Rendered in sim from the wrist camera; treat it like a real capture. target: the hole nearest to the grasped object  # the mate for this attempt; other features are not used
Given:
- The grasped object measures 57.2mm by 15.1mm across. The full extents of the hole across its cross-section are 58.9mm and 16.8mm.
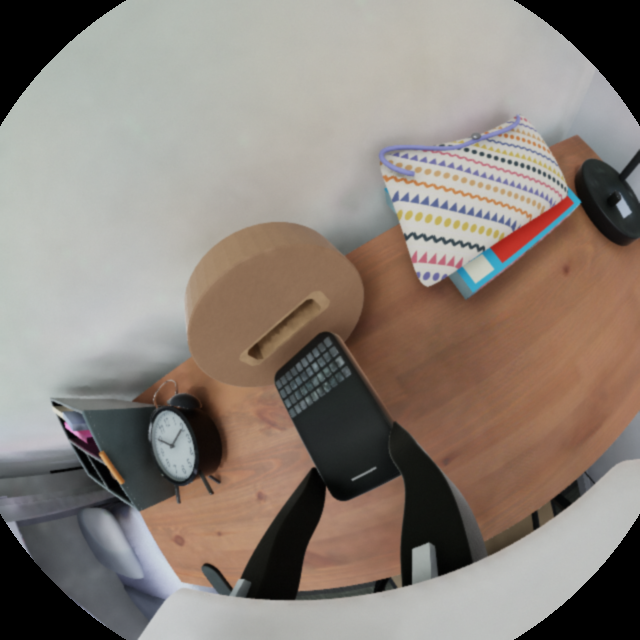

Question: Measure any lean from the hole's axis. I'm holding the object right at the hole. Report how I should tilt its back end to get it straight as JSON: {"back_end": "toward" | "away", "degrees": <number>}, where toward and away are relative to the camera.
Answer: {"back_end": "toward", "degrees": 8.1}
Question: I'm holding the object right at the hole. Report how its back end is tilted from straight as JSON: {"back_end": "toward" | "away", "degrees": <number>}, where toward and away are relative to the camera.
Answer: {"back_end": "away", "degrees": 8.1}
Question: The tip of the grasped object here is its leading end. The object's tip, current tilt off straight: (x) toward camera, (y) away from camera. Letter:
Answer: x
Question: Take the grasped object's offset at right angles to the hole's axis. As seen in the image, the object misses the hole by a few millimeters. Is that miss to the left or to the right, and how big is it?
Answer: To the right, 4 mm
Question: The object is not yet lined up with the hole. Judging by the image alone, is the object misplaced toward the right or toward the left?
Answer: Toward the right
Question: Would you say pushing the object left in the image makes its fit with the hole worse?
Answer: No
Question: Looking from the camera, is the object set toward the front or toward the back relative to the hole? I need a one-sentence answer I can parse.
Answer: It is set toward the back.
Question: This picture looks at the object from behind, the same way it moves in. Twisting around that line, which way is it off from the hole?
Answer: Counterclockwise.
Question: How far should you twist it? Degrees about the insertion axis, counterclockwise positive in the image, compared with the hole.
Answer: -9.7
